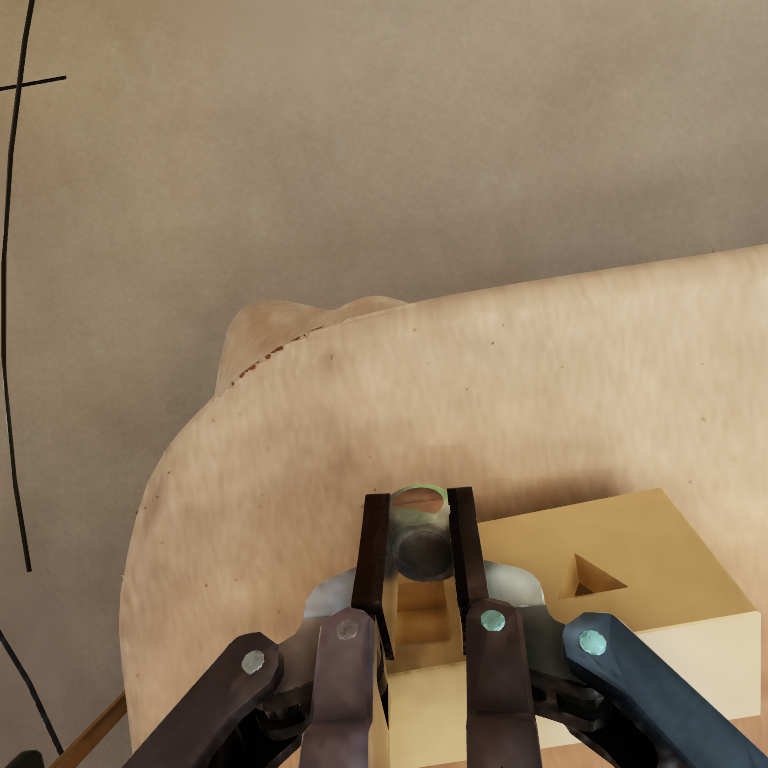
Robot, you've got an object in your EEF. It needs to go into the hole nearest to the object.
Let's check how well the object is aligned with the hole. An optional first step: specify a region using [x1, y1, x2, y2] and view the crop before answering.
[350, 460, 600, 710]
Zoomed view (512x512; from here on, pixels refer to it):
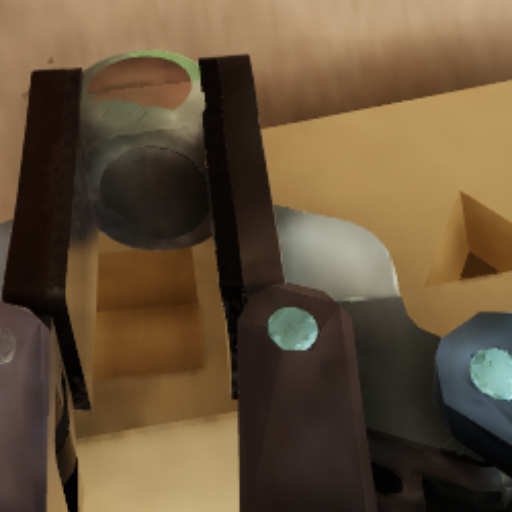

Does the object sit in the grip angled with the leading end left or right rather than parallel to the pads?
right

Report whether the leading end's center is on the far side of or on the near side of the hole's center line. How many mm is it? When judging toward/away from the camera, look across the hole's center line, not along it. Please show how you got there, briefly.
Leading end at (164, 204), hole at (119, 310)
Gap along the axis ≈ 14.4 mm
Pushed straight in, it lands at (185, 285)
Its miss has a component of 5.2 px to the far side
Scale that way ≈ 5.27 px/mm
Offset = 5.2 / 5.27 = 1.0 mm
Final answer: 1.0 mm to the far side

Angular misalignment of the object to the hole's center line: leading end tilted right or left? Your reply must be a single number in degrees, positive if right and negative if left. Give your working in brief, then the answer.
Leading end at (164, 204)
10 mm back along its center line: (149, 144)
If it were straight, that would be at (148, 145)
The difference has a component of 1.9 px right
At about 7.56 px/mm, that's 1.9 / 7.56 = 0.3 mm
Its tail end leans asin(0.3 / 10) = 2° that way, so its leading end points left
Final answer: -2
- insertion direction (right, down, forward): [0.24, 0.90, 0.38]
